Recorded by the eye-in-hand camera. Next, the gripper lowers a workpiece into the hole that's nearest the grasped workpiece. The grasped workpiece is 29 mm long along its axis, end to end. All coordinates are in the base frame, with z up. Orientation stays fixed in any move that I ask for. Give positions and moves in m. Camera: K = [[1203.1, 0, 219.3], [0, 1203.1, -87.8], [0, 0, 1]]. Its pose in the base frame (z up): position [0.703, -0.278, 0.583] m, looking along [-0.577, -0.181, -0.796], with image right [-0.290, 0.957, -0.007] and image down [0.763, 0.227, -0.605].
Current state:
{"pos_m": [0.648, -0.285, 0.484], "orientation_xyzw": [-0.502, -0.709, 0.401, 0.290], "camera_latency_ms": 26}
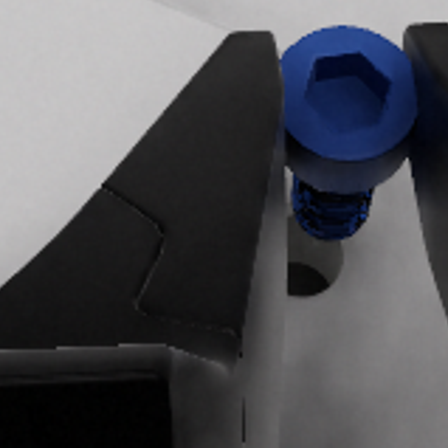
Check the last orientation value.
[-0.502, -0.709, 0.401, 0.290]
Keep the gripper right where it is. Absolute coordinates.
[0.648, -0.285, 0.484]
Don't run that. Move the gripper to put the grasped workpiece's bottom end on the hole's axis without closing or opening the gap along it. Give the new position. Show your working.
Now at [0.648, -0.285, 0.484]
Move by [0.004, -0.002, 0.000]
x: 0.648 + 0.004 = 0.652
y: -0.285 - 0.002 = -0.287
z: 0.484 + 0.000 = 0.484
=> [0.652, -0.287, 0.484]
